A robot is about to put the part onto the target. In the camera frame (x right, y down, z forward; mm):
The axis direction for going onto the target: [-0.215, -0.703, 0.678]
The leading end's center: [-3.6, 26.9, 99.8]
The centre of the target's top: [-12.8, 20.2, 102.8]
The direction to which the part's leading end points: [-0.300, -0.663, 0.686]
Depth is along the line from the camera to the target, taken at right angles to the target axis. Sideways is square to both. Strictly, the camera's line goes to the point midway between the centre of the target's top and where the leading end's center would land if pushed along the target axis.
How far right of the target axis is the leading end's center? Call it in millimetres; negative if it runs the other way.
7
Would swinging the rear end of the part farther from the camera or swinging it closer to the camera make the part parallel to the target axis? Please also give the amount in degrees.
farther, 2°
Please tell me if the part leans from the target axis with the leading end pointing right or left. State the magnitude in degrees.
left, 5°
